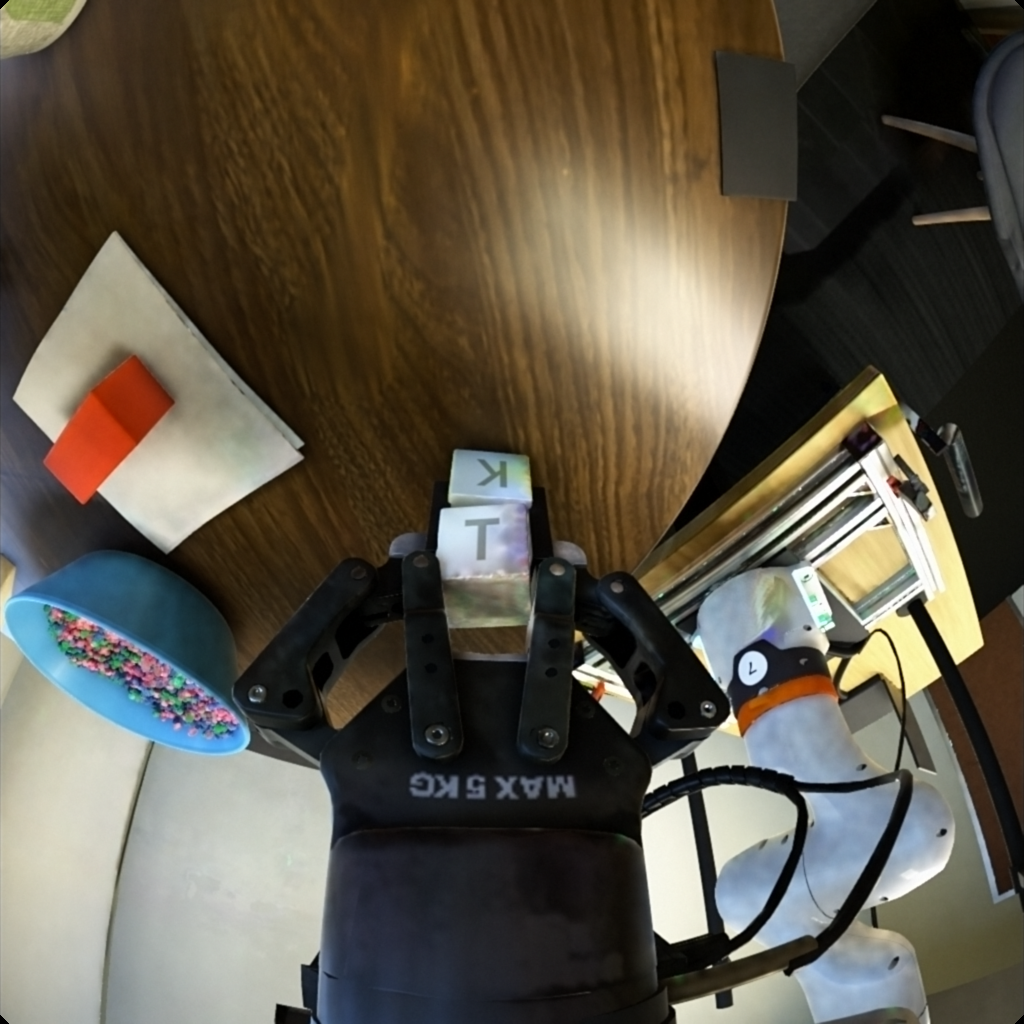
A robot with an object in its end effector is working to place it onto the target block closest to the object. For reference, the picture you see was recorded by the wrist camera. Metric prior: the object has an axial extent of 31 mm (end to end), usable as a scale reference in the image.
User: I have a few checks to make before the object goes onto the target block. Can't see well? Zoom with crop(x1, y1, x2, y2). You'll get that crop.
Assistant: crop(420, 460, 590, 630)
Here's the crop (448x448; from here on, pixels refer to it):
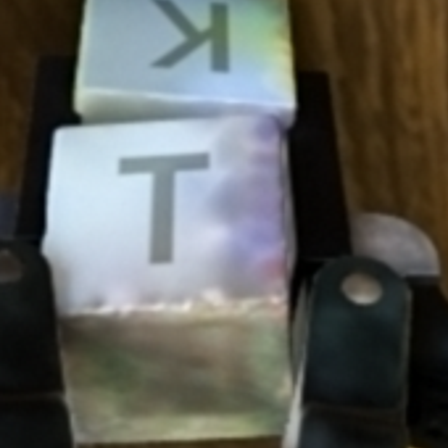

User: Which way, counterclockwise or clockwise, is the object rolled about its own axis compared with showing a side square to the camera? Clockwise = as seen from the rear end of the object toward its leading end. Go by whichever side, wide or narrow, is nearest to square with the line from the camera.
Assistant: counterclockwise

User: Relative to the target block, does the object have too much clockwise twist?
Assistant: No.

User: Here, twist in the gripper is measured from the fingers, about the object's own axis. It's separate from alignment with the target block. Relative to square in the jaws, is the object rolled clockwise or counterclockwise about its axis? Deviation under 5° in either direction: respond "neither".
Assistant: counterclockwise

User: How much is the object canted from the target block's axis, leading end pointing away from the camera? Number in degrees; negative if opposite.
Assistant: -4

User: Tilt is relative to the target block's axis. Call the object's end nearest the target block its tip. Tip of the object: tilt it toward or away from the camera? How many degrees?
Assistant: Away, 4°
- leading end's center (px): [177, 193]
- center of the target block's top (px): [177, 179]
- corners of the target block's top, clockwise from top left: [73, 89], [297, 107], [269, 258], [68, 243]
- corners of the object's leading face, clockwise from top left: [53, 123], [279, 110], [288, 255], [87, 265]
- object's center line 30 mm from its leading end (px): [172, 375]
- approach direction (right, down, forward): [-0.02, -0.67, 0.75]
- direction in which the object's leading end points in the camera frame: [-0.01, -0.72, 0.70]
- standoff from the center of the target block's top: 0.003 m
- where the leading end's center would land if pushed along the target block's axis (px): [177, 178]
